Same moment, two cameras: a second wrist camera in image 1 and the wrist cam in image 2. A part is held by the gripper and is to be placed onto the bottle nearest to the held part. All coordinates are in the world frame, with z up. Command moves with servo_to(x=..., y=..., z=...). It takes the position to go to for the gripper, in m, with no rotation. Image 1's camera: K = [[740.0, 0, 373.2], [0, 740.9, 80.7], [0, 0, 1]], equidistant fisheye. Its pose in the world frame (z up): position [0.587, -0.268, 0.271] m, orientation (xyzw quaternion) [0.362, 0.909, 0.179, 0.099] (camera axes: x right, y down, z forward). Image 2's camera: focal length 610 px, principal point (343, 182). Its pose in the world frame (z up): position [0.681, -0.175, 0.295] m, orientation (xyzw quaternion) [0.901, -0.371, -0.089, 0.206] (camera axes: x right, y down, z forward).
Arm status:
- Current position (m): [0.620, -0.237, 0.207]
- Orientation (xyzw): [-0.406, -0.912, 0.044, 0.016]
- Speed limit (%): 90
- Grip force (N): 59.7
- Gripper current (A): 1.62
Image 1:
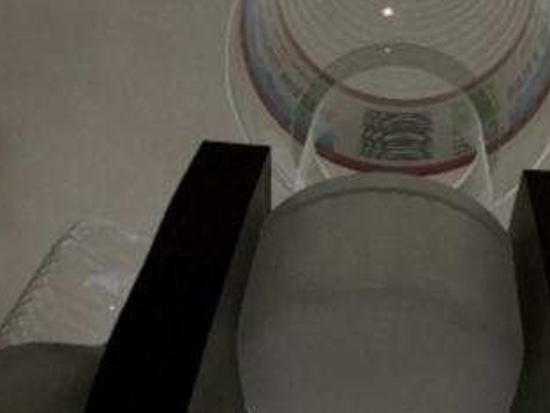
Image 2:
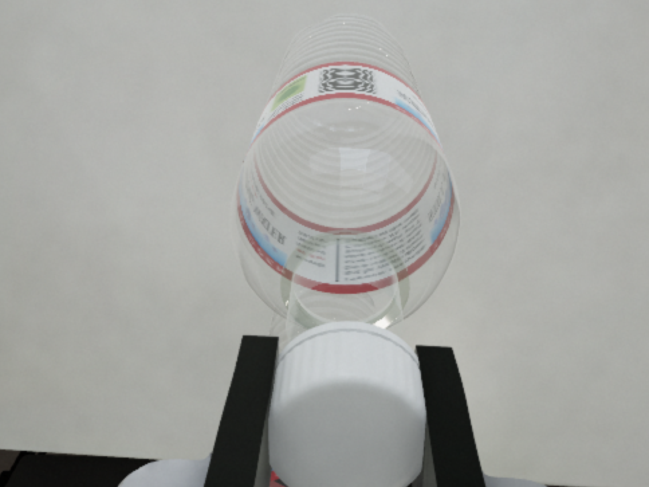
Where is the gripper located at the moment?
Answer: [0.620, -0.237, 0.207]
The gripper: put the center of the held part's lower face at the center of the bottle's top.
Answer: servo_to(x=0.620, y=-0.236, z=0.177)
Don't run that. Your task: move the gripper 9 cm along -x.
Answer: servo_to(x=0.530, y=-0.237, z=0.207)
